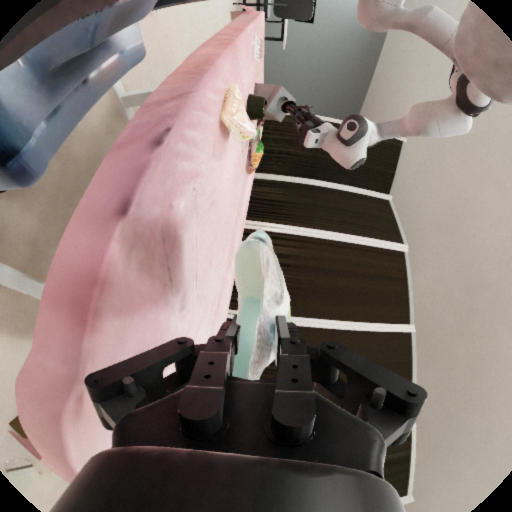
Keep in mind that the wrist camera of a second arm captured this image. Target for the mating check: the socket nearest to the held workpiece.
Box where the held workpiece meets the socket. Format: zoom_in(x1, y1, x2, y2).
zoom_in(240, 70, 340, 170)
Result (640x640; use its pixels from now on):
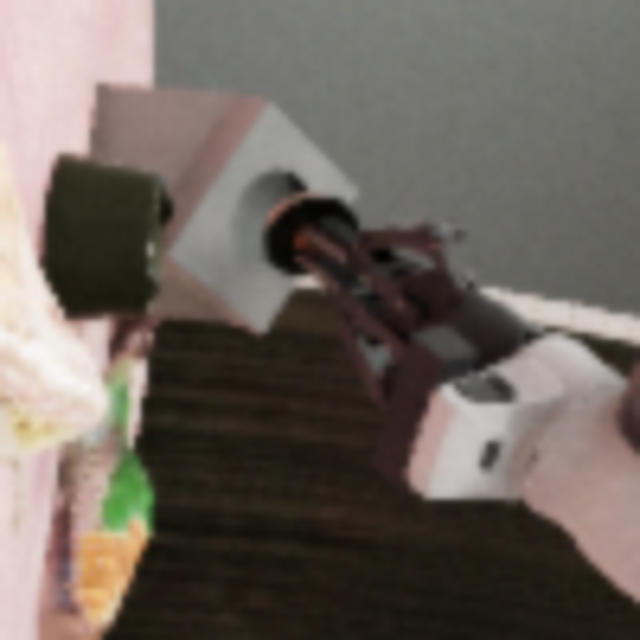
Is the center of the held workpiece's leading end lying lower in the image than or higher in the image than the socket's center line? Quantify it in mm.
Unclear from this view: somewhere between 10.0 mm higher and 8.0 mm lower. I'd look again from closer, or from another side.
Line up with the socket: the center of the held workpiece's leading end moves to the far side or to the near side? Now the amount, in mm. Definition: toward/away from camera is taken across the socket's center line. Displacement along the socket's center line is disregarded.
Hard to tell from this view: somewhere between 15.0 mm to the near side and 8.0 mm to the far side. I'd look again from closer, or from another side.
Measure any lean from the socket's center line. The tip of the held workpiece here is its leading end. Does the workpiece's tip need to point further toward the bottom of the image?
Yes
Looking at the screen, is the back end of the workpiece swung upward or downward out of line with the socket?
downward
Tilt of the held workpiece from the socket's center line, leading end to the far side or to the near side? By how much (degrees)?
Far side, 14°
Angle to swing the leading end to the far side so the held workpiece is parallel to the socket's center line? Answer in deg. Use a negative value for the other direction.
-14
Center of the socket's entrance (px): [272, 218]
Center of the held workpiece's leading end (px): [304, 226]
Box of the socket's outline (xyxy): [232, 169, 310, 266]
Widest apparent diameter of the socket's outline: 100 px
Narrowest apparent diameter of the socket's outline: 74 px
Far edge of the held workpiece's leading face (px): [335, 241]
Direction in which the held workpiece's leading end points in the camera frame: [-0.28, -0.89, 0.35]
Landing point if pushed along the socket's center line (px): [273, 217]
